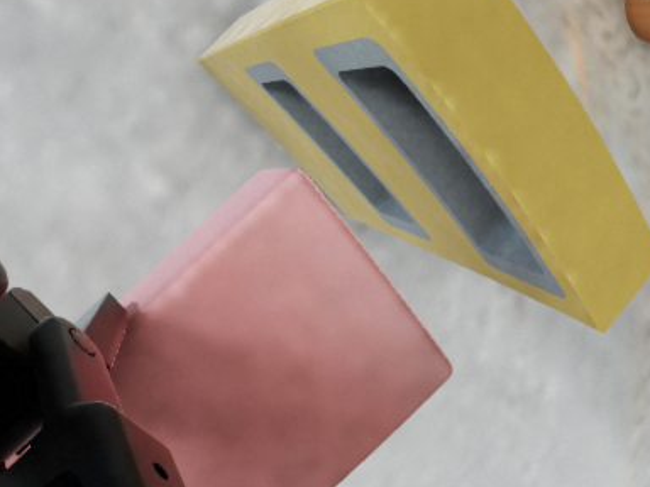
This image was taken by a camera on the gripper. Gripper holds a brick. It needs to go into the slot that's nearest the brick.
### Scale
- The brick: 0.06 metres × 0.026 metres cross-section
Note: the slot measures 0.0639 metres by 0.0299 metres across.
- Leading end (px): (364, 266)
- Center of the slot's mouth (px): (445, 171)
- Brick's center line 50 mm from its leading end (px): (200, 419)
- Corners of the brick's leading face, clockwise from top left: (265, 165), (301, 163), (460, 371), (409, 343)
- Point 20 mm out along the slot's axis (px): (389, 230)
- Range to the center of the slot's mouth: 16.0 cm
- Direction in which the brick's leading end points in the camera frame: [0.73, -0.68, -0.05]
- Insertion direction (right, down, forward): [0.69, -0.72, -0.14]
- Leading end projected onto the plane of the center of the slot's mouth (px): (453, 171)

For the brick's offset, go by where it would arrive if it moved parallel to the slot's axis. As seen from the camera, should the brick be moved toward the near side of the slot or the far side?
far

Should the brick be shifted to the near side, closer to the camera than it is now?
No

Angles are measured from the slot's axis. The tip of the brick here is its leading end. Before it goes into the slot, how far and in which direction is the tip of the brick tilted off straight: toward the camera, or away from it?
5.5° away from the camera

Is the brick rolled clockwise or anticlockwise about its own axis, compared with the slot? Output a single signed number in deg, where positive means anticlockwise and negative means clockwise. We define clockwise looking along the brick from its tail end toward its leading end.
3.5

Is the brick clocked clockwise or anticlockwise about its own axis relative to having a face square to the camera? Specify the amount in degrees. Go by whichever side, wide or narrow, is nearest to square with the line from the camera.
Clockwise, 22.4°

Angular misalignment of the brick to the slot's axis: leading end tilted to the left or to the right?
Right

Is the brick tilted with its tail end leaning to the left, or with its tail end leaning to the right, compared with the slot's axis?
Left
